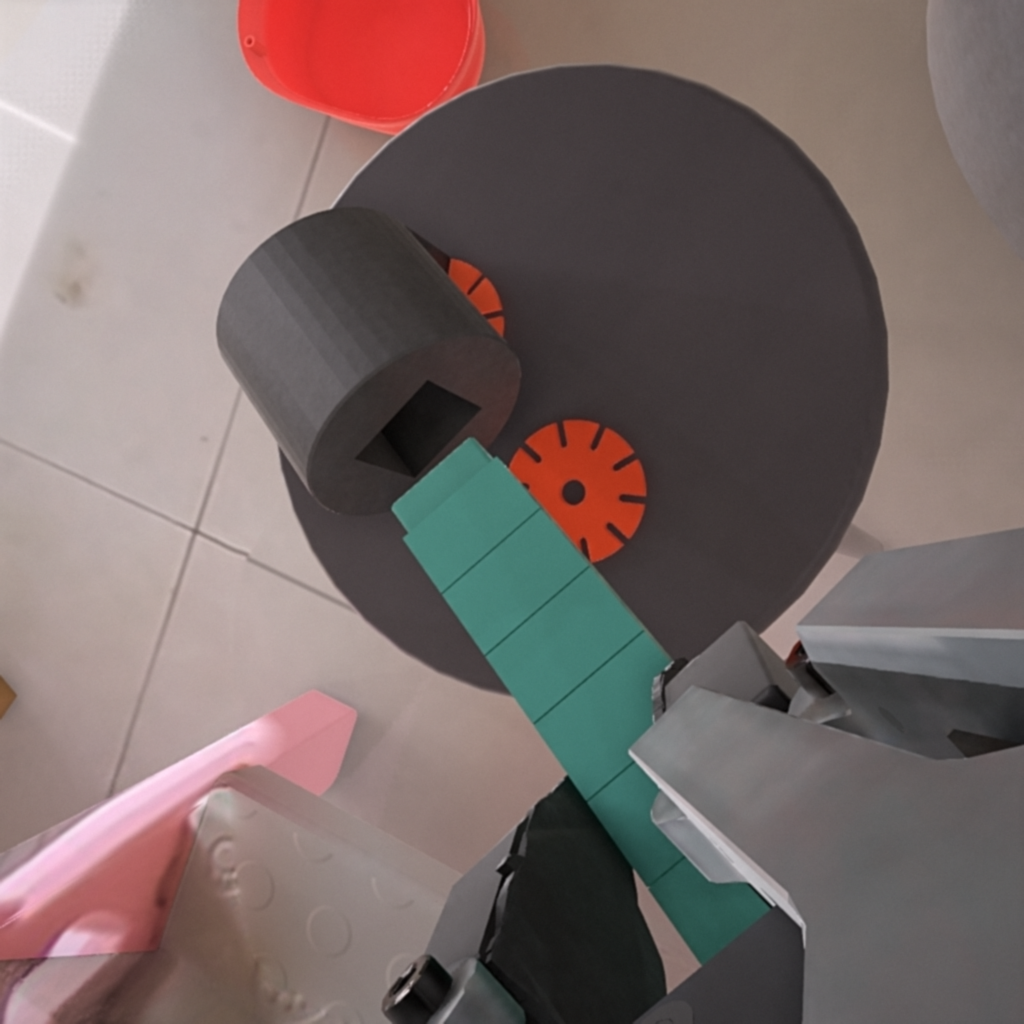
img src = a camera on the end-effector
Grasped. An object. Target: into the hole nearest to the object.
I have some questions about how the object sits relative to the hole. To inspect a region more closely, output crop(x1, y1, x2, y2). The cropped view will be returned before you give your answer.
crop(120, 230, 740, 850)
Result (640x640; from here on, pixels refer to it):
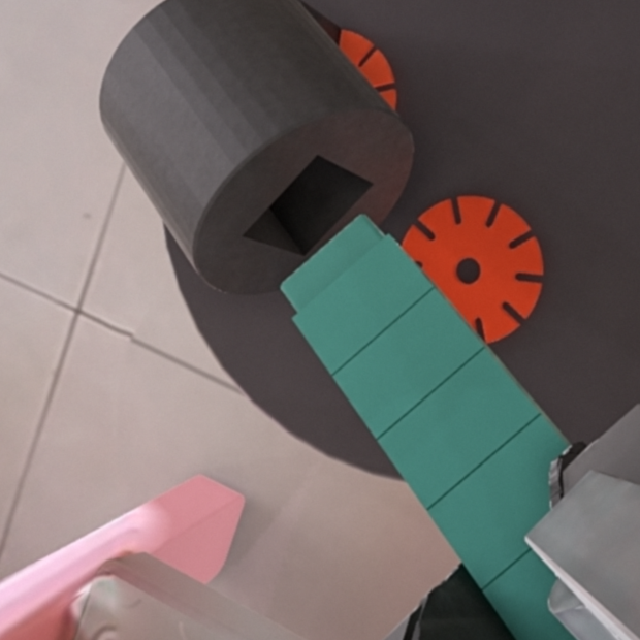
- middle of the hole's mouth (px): [310, 208]
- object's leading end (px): [343, 269]
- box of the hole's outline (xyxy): [241, 154, 374, 256]
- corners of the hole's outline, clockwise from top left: [317, 154], [374, 183], [304, 256], [241, 236]
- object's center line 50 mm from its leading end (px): [518, 495]
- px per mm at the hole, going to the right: 5.1
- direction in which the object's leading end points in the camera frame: [-0.54, -0.66, 0.52]
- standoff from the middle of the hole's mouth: 21.0 mm
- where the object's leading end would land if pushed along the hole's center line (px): [282, 188]
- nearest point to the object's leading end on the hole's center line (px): [369, 286]

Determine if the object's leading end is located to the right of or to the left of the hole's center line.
left

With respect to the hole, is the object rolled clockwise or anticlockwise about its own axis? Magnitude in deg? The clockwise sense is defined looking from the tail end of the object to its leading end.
clockwise, 12 degrees

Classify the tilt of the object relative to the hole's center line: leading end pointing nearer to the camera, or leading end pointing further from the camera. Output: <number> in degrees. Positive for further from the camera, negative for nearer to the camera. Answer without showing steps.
7

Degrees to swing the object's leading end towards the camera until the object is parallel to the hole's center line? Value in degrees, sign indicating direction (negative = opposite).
7

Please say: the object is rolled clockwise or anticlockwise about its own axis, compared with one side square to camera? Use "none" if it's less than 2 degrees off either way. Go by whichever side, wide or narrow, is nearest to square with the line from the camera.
anticlockwise

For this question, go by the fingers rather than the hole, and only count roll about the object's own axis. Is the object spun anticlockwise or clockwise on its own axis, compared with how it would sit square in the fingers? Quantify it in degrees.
clockwise, 7 degrees

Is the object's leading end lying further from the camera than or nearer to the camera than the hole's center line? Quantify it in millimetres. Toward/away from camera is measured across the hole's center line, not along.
nearer, 11.5 mm
